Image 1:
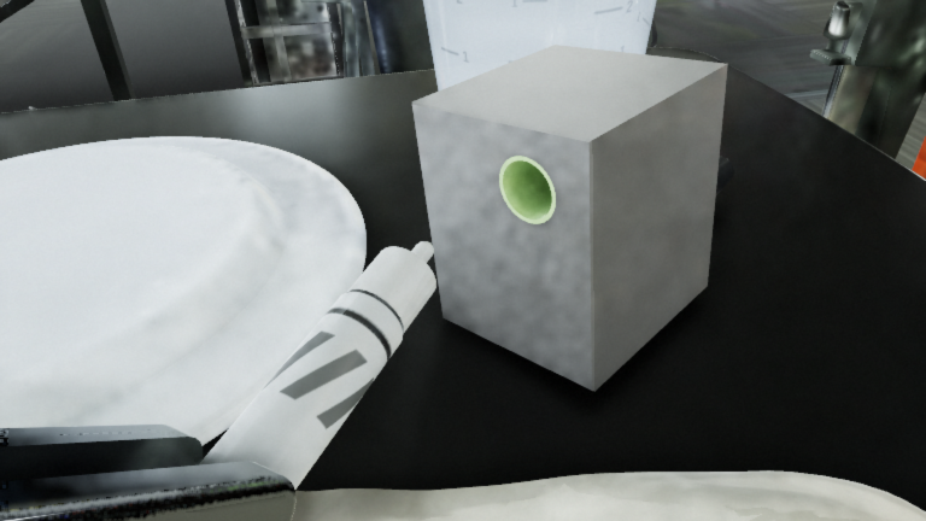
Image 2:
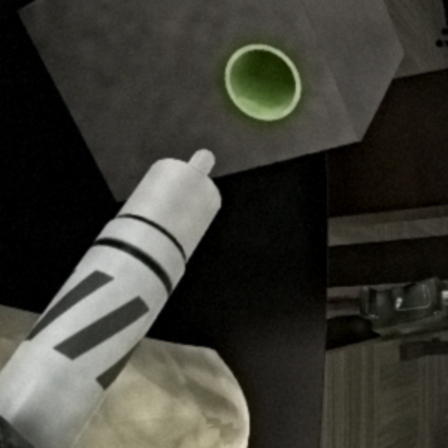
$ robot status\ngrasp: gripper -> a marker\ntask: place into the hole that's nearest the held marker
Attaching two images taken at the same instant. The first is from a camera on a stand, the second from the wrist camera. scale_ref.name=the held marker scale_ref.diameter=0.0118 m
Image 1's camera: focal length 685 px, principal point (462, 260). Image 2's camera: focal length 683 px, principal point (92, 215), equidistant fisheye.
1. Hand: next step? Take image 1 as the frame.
Tilt the marker's rear end 17.4° toward the top of the picture and 5.6° further from the camera, pivoting on its leading end. Shift the marker 1.6 mm further from the camera. Then guide it straight in.
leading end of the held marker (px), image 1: (429, 244)
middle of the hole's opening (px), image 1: (526, 190)
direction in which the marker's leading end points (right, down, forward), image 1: [0.46, -0.64, 0.62]
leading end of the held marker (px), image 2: (208, 152)
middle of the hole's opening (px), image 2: (262, 82)
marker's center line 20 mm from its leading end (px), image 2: (140, 256)
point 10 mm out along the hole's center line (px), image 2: (242, 103)
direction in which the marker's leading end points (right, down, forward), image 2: [0.53, -0.71, 0.46]
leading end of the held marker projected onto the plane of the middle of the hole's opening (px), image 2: (270, 86)
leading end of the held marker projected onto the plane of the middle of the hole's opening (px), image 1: (530, 185)
